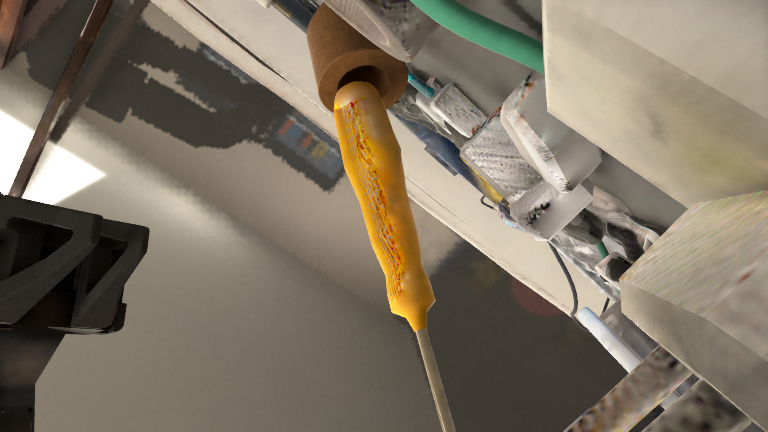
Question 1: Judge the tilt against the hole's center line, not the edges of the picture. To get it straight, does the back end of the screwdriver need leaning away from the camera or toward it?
Toward the camera
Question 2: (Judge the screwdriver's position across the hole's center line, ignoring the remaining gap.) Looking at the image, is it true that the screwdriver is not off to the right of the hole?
Yes
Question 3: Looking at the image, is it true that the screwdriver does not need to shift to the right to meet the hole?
No
